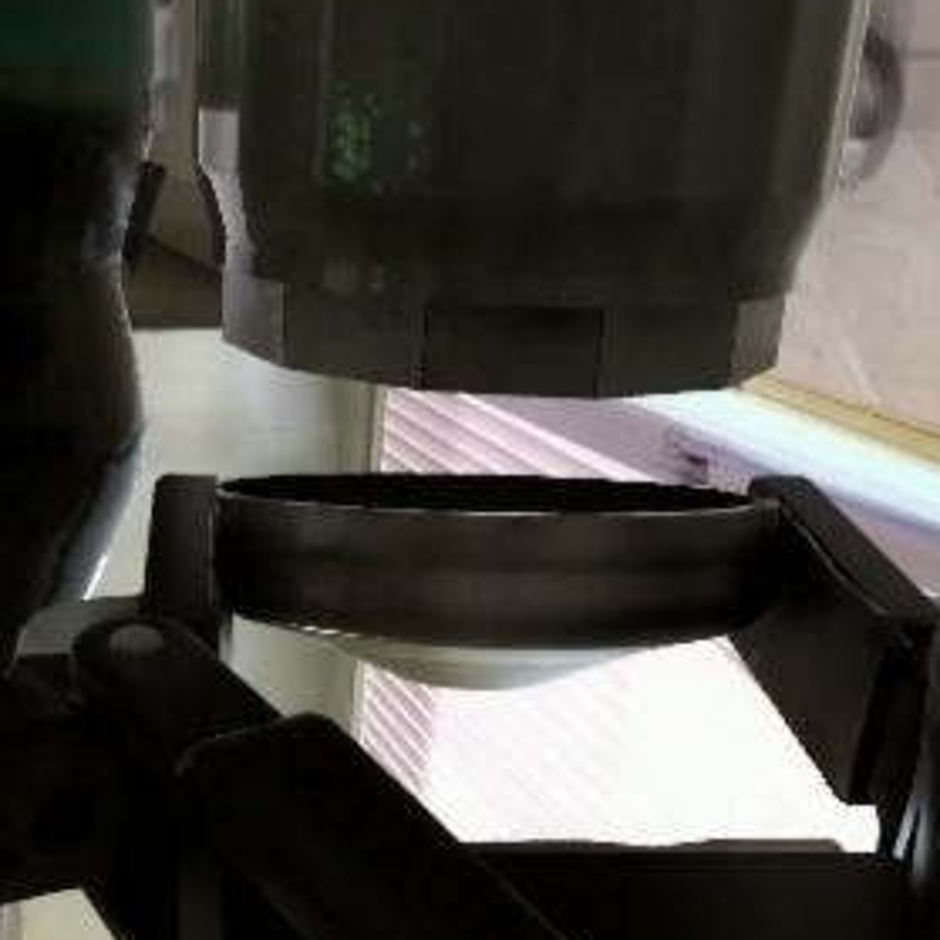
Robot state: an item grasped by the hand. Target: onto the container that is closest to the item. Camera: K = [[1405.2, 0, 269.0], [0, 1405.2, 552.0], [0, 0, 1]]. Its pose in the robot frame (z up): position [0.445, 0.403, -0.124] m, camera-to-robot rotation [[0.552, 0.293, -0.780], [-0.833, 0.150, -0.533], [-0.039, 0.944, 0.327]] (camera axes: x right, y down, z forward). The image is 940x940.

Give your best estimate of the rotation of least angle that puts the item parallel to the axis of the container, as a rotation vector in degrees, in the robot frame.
[6, -11, 0]

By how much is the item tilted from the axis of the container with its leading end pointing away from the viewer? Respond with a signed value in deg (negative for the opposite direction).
+12.0

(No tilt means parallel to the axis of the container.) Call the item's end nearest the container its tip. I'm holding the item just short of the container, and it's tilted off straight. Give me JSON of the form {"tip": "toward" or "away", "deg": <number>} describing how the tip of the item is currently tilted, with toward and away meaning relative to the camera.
{"tip": "away", "deg": 12.0}

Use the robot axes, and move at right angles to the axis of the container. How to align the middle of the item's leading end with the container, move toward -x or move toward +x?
+x

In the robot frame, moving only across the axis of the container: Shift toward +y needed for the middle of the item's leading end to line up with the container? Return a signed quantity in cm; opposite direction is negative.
+0.20

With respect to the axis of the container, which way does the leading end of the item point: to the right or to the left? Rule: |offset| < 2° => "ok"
left

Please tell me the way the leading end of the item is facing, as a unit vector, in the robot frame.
[-0.19, -0.10, -0.98]
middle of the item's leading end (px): (480, 489)
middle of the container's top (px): (489, 344)
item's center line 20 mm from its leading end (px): (474, 654)
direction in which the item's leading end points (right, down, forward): [0.02, -0.99, -0.12]
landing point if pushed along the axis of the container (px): (493, 340)
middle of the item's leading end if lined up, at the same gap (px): (475, 495)
